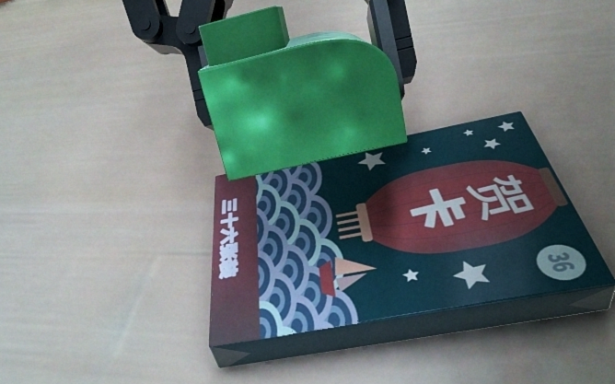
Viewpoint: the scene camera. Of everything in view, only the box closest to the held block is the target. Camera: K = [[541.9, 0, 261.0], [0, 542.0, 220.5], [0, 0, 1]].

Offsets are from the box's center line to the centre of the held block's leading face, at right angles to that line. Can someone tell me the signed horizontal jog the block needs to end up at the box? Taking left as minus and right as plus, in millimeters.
+18.9 mm
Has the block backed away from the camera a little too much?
Yes
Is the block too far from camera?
Yes
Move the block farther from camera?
No
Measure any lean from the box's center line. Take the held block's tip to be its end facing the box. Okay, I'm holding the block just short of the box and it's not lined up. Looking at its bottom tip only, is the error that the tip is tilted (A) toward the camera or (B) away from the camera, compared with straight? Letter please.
A
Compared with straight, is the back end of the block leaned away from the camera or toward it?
Away from the camera
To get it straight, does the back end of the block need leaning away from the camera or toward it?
Toward the camera
